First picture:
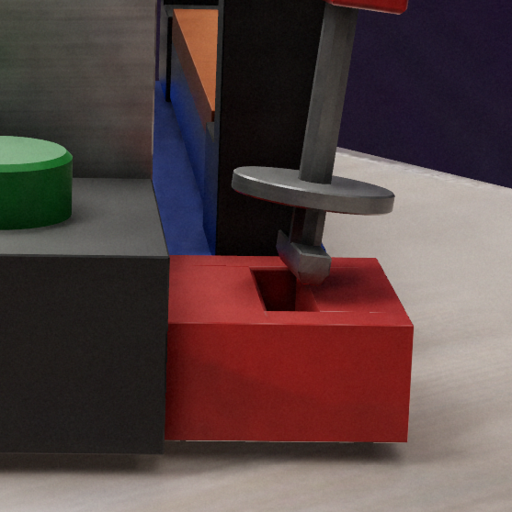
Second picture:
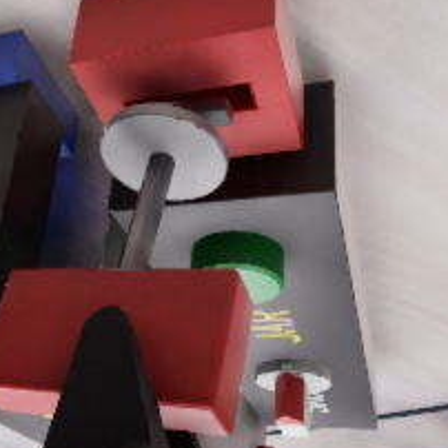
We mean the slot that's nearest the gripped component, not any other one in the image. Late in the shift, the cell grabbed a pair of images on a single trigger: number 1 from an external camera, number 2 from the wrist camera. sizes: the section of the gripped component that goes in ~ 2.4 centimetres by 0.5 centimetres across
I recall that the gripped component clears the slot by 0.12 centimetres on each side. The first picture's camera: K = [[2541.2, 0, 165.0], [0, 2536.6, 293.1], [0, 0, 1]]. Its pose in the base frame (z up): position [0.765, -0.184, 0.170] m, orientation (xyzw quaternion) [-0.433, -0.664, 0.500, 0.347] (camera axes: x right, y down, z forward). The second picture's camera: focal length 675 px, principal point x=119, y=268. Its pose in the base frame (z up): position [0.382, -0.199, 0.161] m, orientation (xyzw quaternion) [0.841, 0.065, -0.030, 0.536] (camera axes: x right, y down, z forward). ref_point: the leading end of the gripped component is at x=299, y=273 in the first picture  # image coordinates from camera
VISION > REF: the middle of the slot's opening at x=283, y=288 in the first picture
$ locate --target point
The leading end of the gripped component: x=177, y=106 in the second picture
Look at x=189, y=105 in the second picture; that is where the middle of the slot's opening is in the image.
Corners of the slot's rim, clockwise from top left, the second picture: x=125, y=103, x=249, y=84, x=256, y=108, x=137, y=125
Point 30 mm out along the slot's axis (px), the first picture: x=290, y=103
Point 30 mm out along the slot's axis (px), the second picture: x=178, y=228
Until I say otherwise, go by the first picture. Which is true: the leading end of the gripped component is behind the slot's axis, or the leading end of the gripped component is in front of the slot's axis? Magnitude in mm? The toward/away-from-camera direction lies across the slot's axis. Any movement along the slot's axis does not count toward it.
Behind, 2 mm
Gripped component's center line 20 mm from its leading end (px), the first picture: x=319, y=150
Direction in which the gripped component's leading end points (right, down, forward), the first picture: [-0.15, 0.98, 0.17]
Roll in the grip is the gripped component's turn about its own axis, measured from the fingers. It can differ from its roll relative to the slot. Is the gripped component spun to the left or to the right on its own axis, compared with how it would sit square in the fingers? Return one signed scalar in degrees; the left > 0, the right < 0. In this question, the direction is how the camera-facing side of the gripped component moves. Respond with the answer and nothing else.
6
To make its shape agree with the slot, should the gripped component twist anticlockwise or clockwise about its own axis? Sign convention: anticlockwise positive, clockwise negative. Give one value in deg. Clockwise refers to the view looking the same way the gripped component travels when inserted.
-2
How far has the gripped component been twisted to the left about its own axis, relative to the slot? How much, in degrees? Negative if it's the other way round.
-2
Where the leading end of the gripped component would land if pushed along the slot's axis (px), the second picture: x=178, y=98
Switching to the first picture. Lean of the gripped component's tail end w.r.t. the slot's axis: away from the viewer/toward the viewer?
Away
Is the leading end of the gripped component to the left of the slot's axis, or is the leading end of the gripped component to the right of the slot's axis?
Right
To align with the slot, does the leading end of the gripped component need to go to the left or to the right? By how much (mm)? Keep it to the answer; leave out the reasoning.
Left, 3 mm
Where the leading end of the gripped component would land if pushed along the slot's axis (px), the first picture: x=299, y=285
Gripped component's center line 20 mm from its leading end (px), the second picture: x=156, y=180
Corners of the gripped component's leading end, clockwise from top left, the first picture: x=275, y=259, x=302, y=262, x=325, y=287, x=297, y=284
